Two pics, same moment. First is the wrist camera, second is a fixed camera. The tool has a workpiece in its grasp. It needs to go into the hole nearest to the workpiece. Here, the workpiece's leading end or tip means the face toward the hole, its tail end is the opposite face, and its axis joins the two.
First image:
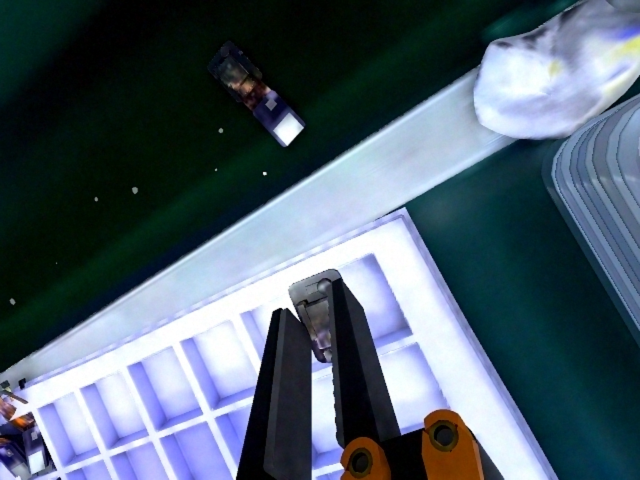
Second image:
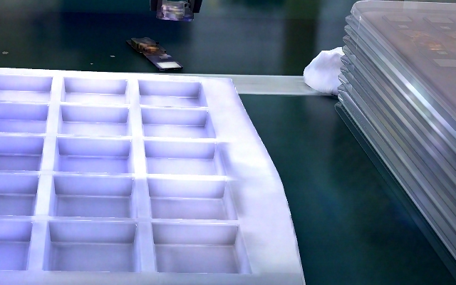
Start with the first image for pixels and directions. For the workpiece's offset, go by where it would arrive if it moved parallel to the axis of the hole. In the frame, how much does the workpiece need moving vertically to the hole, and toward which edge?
11.1 mm, toward the bottom edge

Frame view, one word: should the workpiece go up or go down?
down

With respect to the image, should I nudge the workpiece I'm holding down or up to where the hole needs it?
down

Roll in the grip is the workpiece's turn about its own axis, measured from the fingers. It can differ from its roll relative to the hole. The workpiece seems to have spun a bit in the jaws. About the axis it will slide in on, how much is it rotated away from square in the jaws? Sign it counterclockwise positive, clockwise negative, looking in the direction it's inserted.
-5.3°

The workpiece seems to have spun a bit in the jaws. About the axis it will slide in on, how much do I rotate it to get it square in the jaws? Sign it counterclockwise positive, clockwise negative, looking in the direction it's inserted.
5.3°

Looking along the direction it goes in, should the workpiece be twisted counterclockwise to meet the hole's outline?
Yes.

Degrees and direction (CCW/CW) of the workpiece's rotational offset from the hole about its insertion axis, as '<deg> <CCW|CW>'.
3.5 CW

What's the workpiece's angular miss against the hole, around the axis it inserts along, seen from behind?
3.5 degrees clockwise

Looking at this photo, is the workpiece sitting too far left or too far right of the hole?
It's sitting too far left.
